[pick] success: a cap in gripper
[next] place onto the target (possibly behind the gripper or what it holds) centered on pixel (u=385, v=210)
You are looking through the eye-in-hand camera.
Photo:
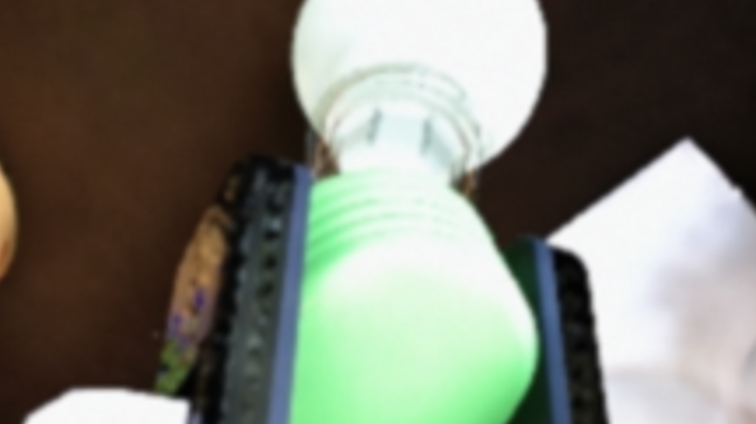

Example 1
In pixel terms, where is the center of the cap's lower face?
(369, 275)

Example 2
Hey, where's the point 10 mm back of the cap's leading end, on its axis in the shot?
(386, 328)

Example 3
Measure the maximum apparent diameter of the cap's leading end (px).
245 px

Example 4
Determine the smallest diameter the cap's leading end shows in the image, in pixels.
209 px

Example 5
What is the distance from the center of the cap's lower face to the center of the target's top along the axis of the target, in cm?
2.67 cm

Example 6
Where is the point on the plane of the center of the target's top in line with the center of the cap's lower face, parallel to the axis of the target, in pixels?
(391, 174)

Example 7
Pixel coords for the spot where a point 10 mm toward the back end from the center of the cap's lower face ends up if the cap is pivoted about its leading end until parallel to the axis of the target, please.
(359, 326)

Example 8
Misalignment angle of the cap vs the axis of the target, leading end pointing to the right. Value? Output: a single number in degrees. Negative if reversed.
-15

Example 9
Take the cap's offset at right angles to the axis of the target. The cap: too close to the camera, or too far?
Too close

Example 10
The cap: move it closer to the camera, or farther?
Farther

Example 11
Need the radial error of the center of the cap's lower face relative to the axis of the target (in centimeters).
0.52 cm
